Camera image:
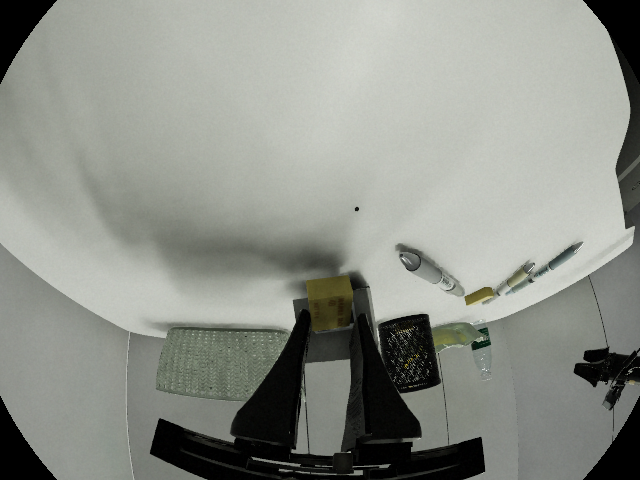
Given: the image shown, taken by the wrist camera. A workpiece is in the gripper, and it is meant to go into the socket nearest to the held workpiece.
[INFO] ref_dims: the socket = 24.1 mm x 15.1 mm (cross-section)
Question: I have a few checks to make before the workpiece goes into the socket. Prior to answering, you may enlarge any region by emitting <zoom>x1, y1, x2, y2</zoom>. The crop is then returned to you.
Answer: <zoom>290, 270, 410, 390</zoom>
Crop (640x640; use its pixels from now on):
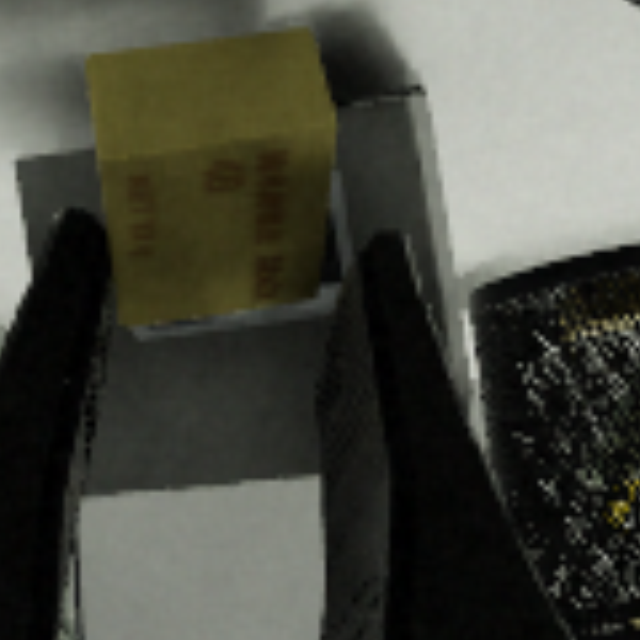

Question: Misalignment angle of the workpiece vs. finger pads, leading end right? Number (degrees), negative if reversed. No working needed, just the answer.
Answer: 5

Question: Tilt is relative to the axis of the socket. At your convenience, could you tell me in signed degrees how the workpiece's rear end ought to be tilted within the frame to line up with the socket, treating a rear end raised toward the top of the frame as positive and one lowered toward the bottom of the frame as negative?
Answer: -37°

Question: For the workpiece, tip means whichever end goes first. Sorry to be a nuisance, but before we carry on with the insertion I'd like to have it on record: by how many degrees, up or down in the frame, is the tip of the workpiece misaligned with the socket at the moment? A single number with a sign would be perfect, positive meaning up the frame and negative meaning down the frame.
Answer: -37°

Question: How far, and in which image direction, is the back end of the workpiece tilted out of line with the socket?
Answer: 9° to the right

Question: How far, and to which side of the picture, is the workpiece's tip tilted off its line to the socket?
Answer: 9° to the left

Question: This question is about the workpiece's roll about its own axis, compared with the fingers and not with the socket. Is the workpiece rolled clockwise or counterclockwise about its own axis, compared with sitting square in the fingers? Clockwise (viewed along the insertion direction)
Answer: Counterclockwise

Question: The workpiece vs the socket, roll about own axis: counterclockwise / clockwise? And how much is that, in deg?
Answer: Counterclockwise, 5°

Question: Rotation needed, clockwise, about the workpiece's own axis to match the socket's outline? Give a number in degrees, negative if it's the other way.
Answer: 5

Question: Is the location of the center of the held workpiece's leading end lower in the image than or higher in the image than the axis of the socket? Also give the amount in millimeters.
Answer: 0 mm
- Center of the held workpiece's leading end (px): (211, 269)
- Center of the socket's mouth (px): (234, 256)
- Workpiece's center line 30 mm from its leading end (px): (209, 104)
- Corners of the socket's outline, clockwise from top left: (125, 207), (326, 176), (347, 304), (145, 331)
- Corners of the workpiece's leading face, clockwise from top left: (106, 235), (296, 207), (320, 302), (120, 332)
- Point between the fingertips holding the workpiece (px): (214, 280)
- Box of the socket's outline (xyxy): [125, 176, 347, 331]
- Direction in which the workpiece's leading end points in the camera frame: [0.03, 0.75, 0.66]

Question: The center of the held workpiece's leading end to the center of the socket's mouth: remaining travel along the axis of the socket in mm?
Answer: Can't tell exactly when looking along the axis: about 5 to 21 mm. A side view would help.
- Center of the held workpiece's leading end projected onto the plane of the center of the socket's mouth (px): (229, 257)
